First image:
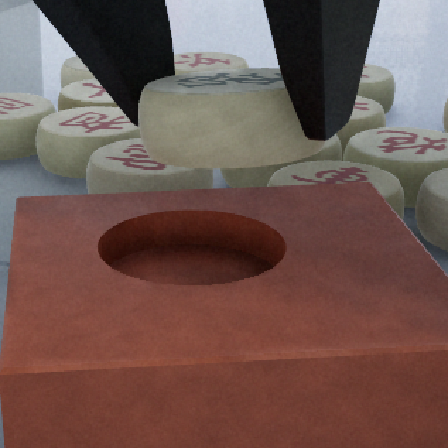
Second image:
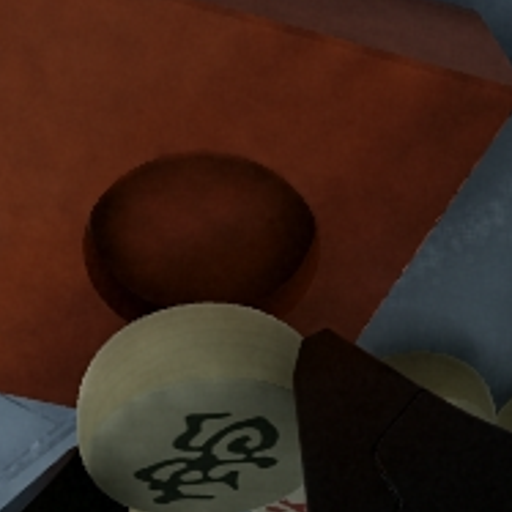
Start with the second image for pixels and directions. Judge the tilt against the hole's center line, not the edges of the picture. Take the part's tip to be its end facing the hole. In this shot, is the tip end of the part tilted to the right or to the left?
It's tilted to the left.
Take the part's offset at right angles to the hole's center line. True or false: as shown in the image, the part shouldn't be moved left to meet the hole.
False
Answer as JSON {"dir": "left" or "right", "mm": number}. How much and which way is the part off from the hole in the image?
{"dir": "right", "mm": 1.2}
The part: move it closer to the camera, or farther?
Closer
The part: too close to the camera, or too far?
Too far
